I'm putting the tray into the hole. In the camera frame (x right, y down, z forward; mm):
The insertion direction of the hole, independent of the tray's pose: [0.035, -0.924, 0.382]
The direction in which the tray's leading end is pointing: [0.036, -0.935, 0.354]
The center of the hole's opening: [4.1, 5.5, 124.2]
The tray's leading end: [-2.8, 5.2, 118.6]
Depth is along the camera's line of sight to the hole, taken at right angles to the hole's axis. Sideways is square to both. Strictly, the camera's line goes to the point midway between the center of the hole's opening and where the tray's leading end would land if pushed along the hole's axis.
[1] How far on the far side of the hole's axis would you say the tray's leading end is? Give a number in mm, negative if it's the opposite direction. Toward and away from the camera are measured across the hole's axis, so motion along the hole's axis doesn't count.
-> -5
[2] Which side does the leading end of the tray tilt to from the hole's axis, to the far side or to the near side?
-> near side
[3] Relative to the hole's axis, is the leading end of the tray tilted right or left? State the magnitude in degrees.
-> 0°
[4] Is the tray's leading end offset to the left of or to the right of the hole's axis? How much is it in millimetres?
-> left, 7 mm
